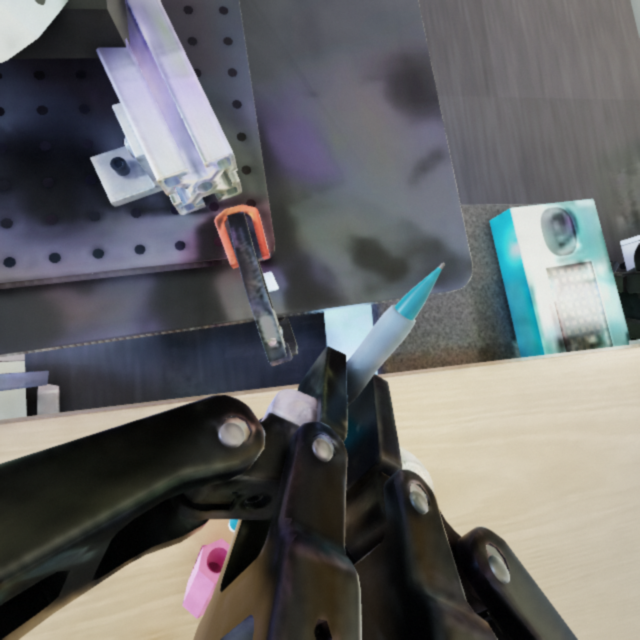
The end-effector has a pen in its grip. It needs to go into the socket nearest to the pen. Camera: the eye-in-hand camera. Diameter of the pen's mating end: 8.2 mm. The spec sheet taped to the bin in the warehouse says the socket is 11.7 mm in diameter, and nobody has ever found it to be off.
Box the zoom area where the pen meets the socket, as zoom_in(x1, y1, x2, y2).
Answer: zoom_in(170, 480, 280, 590)
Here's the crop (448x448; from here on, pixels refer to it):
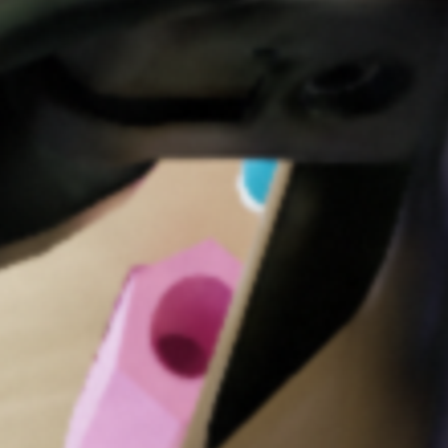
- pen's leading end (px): (262, 185)
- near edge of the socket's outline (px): (172, 374)
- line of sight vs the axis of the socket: 27°
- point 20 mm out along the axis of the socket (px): (237, 239)
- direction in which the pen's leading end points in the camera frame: [-0.50, 0.76, 0.42]
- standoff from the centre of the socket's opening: 34 mm
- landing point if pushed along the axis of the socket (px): (189, 337)
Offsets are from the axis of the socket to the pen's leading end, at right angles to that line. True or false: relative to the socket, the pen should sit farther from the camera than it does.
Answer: True
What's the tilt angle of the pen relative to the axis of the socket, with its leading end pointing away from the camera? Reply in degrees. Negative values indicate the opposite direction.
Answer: 2
